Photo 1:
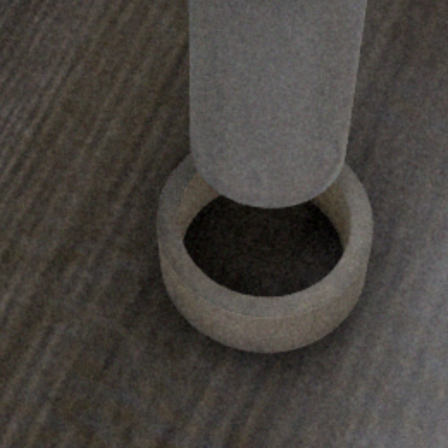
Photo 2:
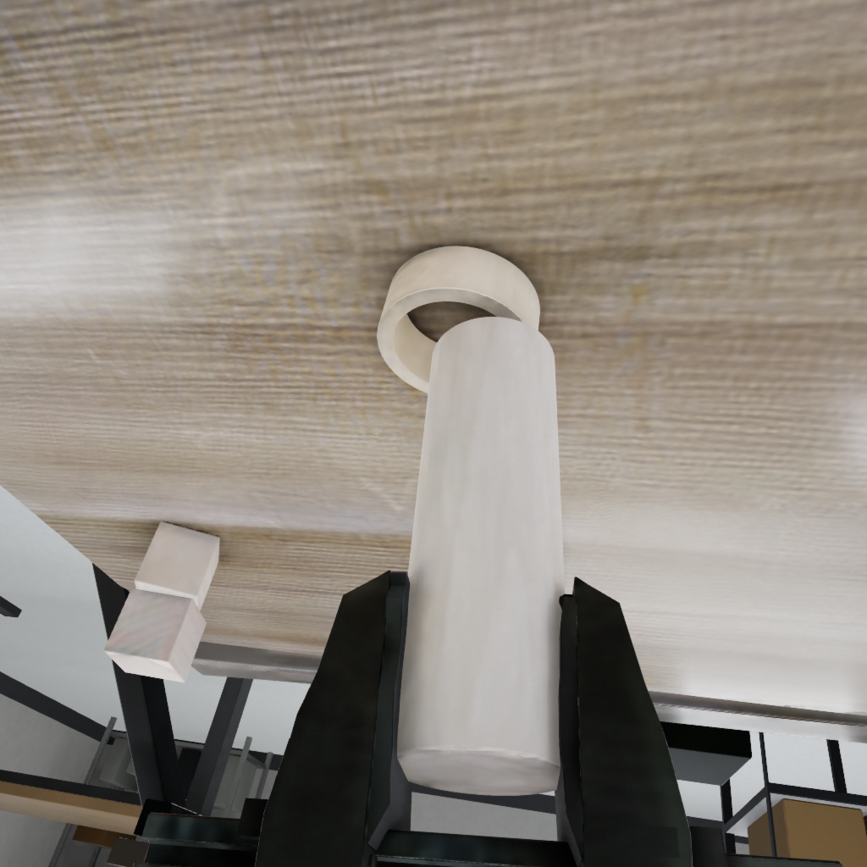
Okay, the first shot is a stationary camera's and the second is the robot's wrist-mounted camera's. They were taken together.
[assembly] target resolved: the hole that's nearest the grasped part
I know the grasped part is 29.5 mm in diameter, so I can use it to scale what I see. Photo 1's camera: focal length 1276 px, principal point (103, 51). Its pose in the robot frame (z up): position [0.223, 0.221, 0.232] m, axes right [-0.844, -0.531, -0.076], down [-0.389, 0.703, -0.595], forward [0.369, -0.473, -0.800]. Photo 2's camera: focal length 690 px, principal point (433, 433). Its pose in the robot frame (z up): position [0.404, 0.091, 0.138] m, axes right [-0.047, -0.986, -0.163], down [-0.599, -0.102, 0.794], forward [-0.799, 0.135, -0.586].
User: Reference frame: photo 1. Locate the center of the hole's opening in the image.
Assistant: (264, 218)
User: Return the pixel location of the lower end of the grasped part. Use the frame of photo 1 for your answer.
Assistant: (267, 145)
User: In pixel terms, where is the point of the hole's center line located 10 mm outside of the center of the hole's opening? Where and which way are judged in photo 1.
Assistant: (265, 191)
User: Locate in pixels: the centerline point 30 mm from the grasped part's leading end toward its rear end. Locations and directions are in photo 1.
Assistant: (274, 40)
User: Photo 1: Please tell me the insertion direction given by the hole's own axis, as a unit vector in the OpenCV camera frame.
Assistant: [0.08, 0.60, 0.80]
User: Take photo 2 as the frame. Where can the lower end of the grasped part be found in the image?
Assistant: (492, 361)
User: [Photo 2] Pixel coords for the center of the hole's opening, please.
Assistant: (455, 350)
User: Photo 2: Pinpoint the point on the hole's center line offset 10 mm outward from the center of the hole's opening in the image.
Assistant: (449, 379)
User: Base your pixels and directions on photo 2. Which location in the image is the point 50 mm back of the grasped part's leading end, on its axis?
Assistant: (486, 542)
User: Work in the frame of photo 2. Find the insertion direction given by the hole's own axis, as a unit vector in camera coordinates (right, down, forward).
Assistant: [0.16, -0.79, 0.59]
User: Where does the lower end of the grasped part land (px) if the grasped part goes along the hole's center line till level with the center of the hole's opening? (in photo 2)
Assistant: (496, 339)
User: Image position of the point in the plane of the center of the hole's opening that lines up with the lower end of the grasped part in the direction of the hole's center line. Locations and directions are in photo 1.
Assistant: (266, 166)
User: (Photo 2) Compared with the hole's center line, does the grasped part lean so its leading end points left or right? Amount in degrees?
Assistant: Left, 5°
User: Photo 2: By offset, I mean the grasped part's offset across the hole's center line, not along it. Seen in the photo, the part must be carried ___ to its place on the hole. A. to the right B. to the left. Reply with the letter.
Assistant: B
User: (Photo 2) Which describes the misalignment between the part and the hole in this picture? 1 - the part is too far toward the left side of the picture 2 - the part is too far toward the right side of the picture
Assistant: 2
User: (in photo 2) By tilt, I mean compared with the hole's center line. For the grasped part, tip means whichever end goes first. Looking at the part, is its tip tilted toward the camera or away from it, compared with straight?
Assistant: away
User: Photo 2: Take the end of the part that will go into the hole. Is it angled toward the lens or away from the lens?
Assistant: Away from the lens
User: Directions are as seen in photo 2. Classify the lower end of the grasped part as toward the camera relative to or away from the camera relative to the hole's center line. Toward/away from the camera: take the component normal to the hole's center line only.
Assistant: Toward
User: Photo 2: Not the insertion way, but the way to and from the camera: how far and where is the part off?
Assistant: 6.3 mm too close to the camera
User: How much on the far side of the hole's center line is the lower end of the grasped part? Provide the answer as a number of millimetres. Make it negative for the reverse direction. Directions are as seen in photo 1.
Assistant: 11.6
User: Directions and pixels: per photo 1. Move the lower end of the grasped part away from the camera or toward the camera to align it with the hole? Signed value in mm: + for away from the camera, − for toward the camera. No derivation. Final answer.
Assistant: -11.6
